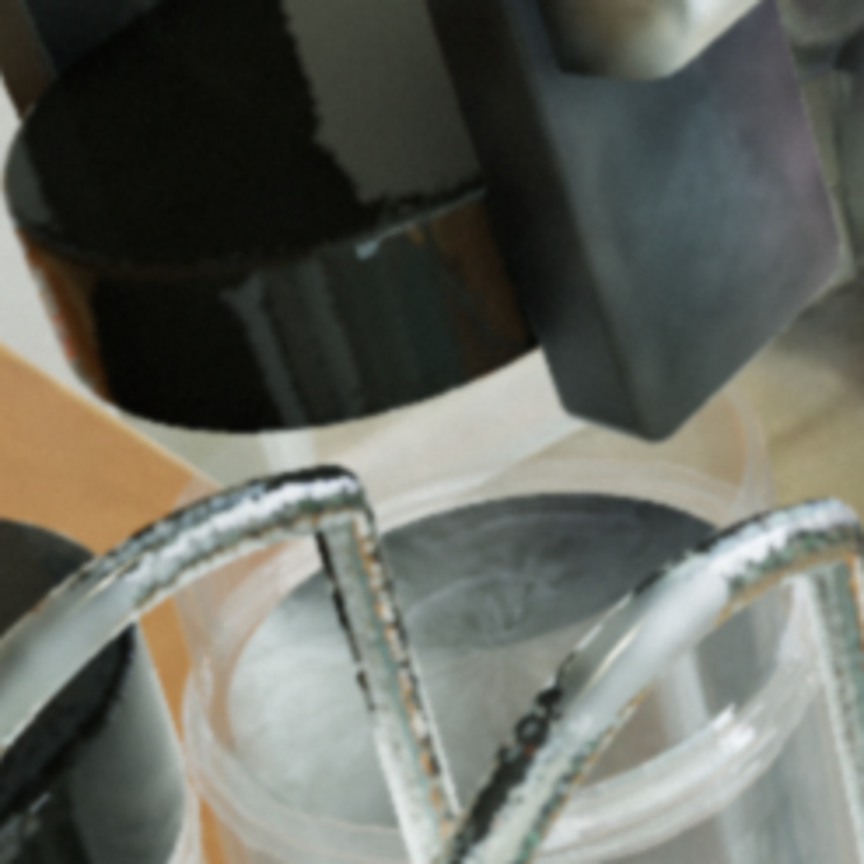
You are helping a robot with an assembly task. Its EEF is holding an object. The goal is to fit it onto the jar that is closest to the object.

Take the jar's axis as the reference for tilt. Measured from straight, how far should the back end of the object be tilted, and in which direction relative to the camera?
4.7°, away from the camera
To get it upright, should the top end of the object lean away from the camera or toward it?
away
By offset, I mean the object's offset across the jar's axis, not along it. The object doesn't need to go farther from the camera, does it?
No, it doesn't.
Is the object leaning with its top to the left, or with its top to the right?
Top to the left
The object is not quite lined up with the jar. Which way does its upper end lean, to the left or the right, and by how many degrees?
To the left, 4.0°
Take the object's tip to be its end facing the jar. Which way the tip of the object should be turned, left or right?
It should be turned to the left.
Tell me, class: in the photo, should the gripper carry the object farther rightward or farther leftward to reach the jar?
It should carry it farther rightward.
